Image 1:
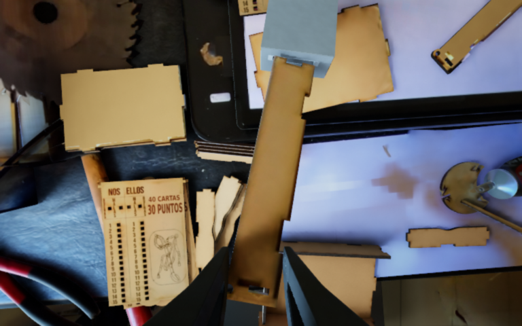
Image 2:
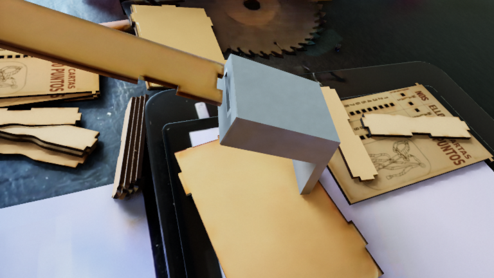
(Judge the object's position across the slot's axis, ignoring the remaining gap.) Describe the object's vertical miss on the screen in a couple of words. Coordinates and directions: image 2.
Too far up

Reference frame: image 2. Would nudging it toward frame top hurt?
Yes

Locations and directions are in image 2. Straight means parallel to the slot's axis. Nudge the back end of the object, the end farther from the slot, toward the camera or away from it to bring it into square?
Toward the camera

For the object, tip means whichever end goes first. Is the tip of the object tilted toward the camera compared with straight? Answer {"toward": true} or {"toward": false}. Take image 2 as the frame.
{"toward": true}

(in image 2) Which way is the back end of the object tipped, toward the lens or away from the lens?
Away from the lens

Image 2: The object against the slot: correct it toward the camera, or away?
away
